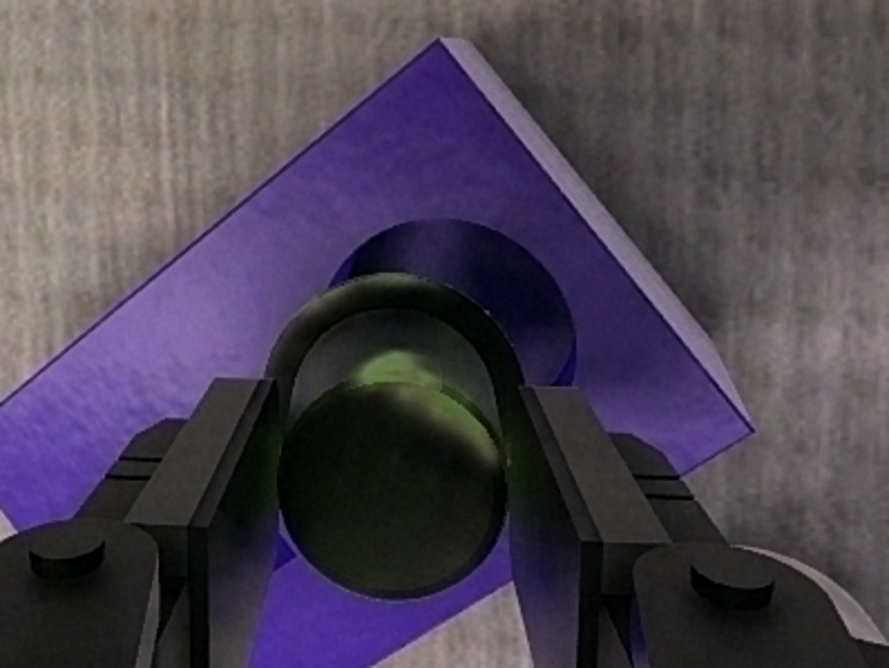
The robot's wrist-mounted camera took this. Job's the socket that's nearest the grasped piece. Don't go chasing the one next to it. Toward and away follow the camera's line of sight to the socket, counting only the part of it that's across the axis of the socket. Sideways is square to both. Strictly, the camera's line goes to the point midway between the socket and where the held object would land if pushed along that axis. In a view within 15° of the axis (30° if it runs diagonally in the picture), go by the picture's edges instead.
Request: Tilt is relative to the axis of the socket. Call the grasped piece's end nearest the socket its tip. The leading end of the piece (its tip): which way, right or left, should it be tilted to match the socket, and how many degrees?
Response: Right, 8°
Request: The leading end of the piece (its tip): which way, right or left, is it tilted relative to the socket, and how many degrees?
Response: Left, 8°
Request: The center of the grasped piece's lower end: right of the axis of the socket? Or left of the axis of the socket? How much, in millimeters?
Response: Left, 2.9 mm
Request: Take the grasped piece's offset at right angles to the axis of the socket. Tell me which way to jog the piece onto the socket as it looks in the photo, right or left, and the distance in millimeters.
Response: Right, 2.9 millimeters
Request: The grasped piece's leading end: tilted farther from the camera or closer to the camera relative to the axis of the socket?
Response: Farther
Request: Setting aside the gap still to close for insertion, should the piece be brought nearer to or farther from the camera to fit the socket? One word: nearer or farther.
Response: nearer
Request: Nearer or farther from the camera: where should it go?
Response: nearer
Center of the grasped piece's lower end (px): x=392, y=402
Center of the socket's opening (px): x=442, y=346
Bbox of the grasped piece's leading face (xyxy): [262, 272, 525, 530]
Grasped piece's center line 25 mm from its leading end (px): x=392, y=479
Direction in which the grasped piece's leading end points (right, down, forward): [0.06, -0.07, 1.00]
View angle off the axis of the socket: 20°
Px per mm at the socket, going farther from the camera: 6.7
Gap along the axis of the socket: 13.1 mm
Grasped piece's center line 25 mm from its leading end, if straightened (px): x=349, y=491
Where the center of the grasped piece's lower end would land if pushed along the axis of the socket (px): x=409, y=368
